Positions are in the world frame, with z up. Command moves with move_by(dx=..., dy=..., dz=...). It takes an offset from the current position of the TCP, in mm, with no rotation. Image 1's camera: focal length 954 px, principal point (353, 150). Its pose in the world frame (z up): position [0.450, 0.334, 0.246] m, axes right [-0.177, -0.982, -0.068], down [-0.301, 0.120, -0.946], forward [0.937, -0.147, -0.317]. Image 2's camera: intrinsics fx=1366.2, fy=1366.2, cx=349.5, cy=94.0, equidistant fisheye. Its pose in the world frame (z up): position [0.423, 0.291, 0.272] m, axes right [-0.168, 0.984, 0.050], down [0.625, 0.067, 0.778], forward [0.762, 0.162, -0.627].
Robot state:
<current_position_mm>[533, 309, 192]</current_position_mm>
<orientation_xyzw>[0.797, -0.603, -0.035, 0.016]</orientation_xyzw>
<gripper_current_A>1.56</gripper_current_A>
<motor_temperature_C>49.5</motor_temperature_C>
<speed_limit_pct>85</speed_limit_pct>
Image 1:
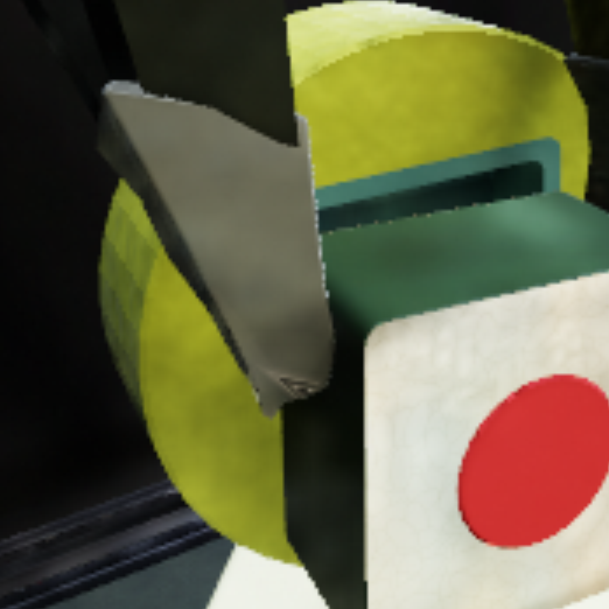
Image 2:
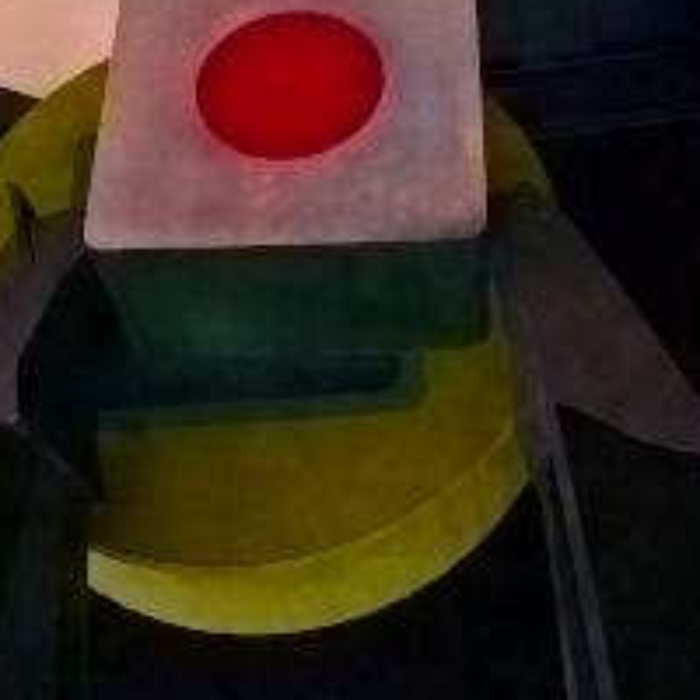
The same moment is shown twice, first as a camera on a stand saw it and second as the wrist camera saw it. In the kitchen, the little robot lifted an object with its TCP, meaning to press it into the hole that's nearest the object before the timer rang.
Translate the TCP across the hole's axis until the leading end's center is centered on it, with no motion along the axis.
move_by(dx=3, dy=-12, dz=-7)

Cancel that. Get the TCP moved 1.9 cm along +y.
move_by(dx=0, dy=19, dz=0)
